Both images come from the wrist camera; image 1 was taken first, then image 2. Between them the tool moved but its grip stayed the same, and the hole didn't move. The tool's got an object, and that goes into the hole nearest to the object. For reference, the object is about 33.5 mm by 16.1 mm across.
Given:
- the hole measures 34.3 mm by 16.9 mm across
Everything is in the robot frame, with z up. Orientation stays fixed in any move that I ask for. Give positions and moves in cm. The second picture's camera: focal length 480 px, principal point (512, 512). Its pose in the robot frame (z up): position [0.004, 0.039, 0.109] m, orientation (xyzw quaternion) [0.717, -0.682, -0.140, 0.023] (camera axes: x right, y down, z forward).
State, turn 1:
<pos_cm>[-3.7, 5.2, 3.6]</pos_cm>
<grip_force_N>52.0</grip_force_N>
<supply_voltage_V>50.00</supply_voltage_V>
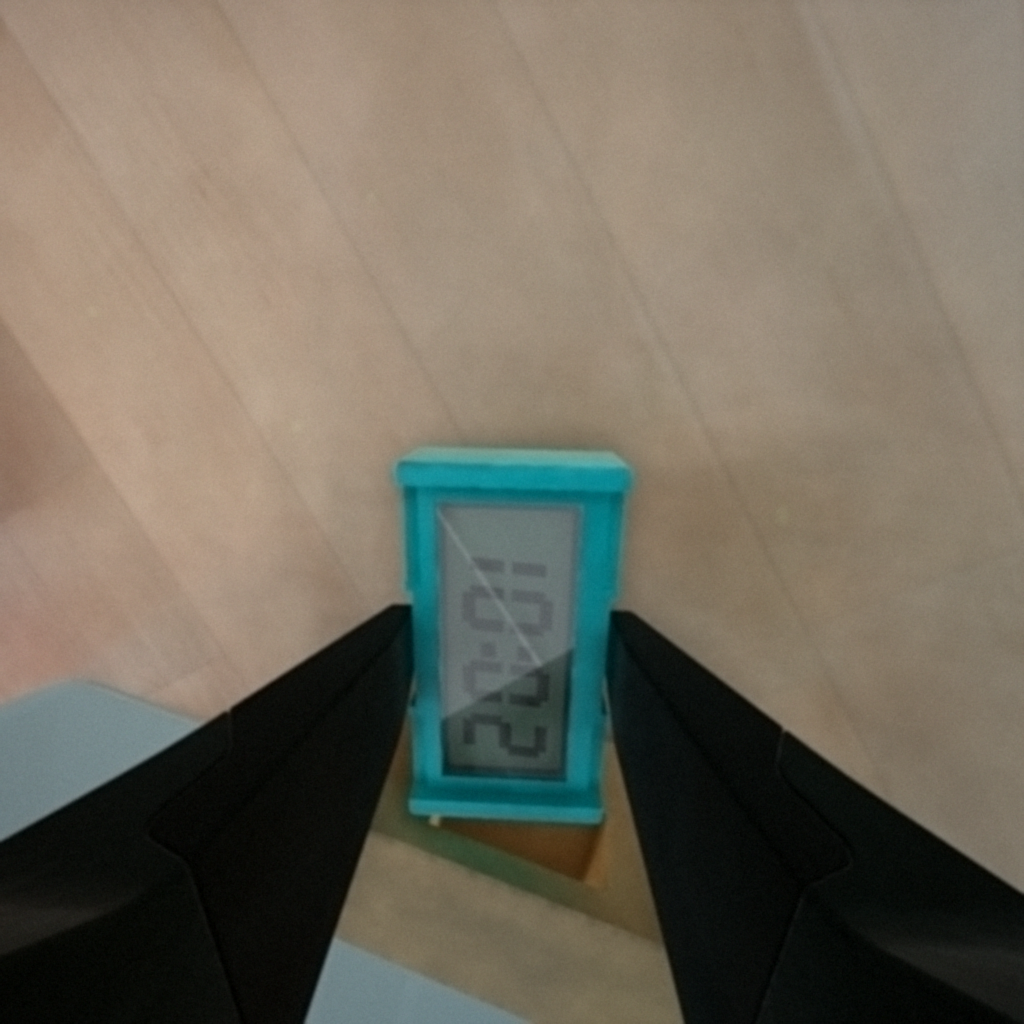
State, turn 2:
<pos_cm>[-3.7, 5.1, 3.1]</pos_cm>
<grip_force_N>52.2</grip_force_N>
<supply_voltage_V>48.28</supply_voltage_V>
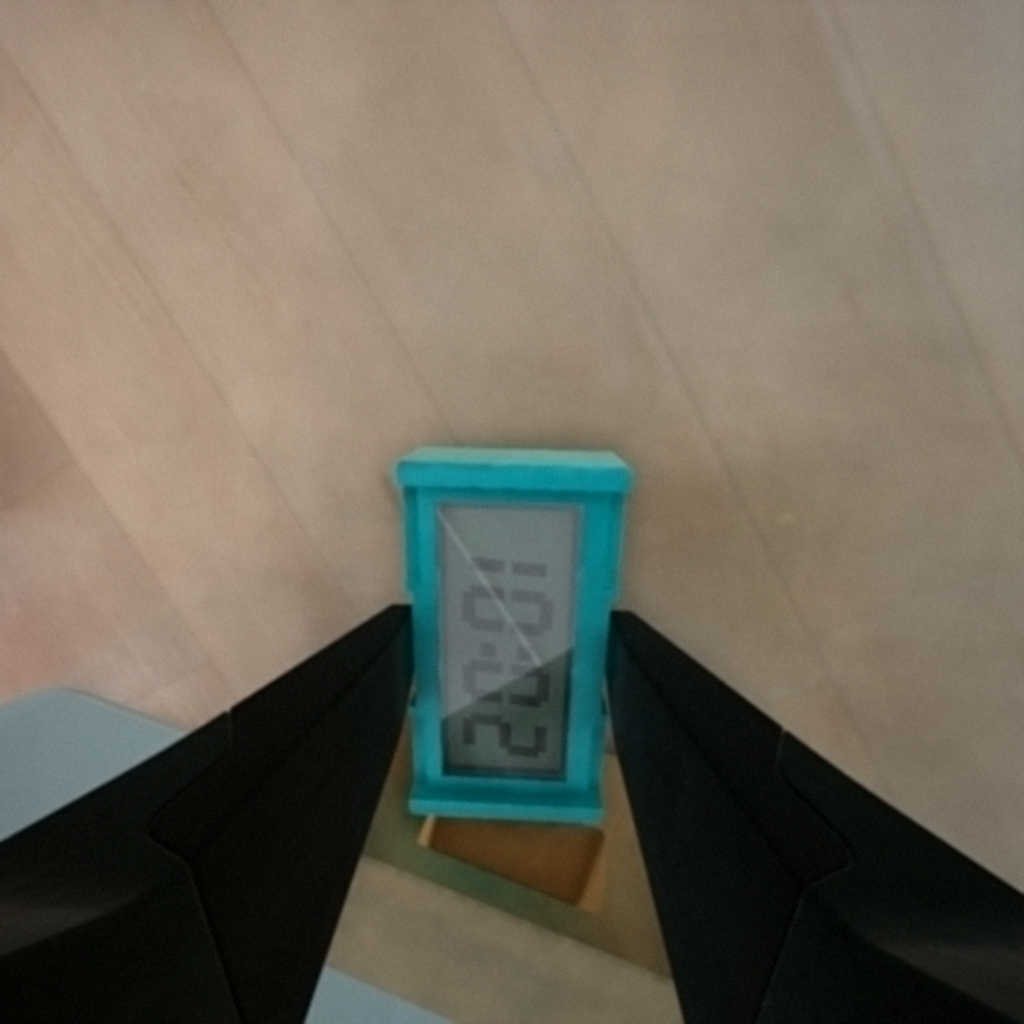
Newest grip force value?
52.2 N
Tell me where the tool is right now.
[-3.7, 5.1, 3.1]
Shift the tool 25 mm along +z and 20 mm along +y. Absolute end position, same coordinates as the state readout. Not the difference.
[-3.7, 7.1, 5.6]
